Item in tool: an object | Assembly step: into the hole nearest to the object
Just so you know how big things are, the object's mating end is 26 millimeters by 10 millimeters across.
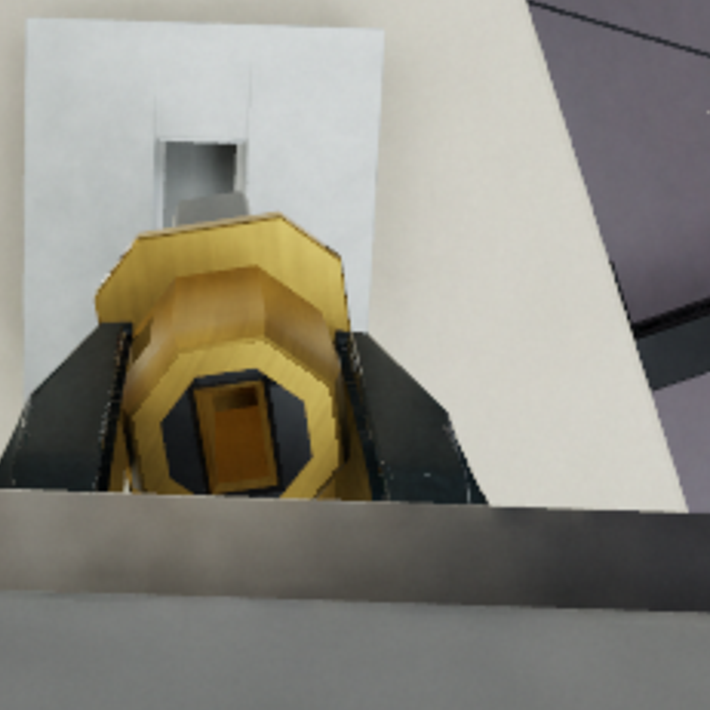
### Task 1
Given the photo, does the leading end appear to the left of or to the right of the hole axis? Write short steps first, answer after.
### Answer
Leading end at (224, 286), hole at (198, 233)
Gap along the axis ≈ 31.1 mm
Pushed straight in, it lands at (220, 253)
Its miss has a component of 22.4 px to the right
Scale that way ≈ 6.25 px/mm
Offset = 22.4 / 6.25 = 3.6 mm
Answer: Right
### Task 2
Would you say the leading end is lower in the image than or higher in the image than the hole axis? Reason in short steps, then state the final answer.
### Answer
Leading end at (224, 286), hole at (198, 233)
Gap along the axis ≈ 31.1 mm
Pushed straight in, it lands at (220, 253)
Its miss has a component of 19.8 px toward the bottom of the picture
Scale that way ≈ 6.19 px/mm
Offset = 19.8 / 6.19 = 3.2 mm
Answer: Lower
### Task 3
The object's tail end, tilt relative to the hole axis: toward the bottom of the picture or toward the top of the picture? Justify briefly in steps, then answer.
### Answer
Leading end at (224, 286)
50 mm back along its center line: (234, 414)
If it were straight, that would be at (233, 371)
The difference has a component of 43.8 px toward the bottom of the picture
At about 9.6 px/mm, that's 43.8 / 9.6 = 4.6 mm
Its tail end leans asin(4.6 / 50) = 5° that way, so its leading end points toward the top of the picture
Answer: Down
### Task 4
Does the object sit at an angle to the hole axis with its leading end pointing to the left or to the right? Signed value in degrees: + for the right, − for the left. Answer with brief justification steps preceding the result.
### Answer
Leading end at (224, 286)
50 mm back along its center line: (234, 414)
If it were straight, that would be at (233, 371)
The difference has a component of 1.6 px to the right
At about 9.9 px/mm, that's 1.6 / 9.9 = 0.2 mm
Its tail end leans asin(0.2 / 50) = 0° that way
Answer: 0
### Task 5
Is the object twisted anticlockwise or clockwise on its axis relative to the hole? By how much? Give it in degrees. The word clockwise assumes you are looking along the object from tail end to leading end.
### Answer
Anticlockwise, 11°
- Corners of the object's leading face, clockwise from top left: (173, 200), (246, 188), (273, 369), (202, 380)
